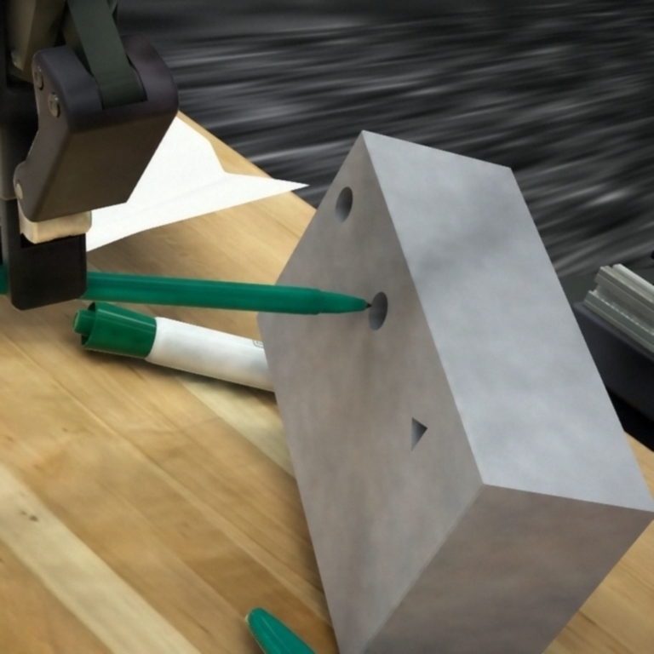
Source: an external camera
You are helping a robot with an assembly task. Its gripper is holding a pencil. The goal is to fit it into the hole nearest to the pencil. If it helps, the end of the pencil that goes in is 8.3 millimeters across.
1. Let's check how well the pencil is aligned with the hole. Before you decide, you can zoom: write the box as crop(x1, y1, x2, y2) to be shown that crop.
crop(310, 220, 460, 370)
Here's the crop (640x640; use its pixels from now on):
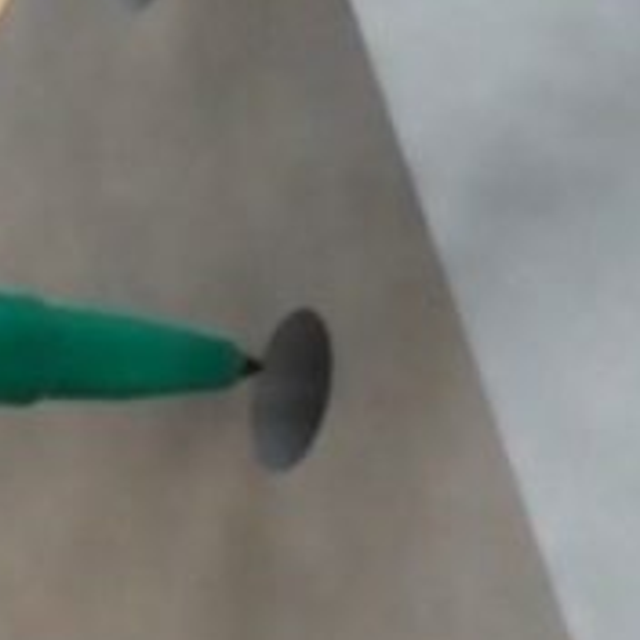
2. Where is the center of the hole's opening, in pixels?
(290, 391)
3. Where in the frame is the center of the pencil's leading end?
(263, 367)
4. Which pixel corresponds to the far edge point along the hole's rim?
(253, 383)
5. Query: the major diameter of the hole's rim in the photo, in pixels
168
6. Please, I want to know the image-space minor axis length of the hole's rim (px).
76
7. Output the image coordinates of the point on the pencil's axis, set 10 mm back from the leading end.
(154, 360)
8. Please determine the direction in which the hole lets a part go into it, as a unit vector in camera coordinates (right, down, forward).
[0.88, 0.18, 0.43]
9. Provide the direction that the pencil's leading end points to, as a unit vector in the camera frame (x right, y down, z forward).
[0.81, 0.05, 0.59]
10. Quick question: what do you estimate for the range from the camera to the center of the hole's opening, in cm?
55.3 cm
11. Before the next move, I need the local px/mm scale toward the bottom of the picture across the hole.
13.7
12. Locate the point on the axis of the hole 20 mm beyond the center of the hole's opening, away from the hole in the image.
(47, 340)
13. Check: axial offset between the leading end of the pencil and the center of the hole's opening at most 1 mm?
Yes
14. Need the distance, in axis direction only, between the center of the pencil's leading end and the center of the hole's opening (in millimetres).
0.2
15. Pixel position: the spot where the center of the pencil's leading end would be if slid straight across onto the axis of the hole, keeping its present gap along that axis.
(288, 391)
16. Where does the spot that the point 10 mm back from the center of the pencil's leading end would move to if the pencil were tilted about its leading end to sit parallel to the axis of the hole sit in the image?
(143, 342)
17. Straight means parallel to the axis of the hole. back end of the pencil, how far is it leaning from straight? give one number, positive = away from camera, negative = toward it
-11°
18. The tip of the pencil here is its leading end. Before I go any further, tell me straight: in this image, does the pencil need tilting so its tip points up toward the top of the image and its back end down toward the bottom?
No
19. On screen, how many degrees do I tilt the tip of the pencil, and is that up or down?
6°, down
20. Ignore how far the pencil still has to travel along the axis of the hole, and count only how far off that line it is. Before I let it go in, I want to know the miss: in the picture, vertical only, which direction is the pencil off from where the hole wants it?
Up
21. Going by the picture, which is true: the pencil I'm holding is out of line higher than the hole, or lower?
higher
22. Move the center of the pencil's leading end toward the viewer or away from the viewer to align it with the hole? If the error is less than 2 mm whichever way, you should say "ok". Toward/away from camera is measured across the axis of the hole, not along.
Toward
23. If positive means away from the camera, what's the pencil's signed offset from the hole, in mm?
+4.8 mm
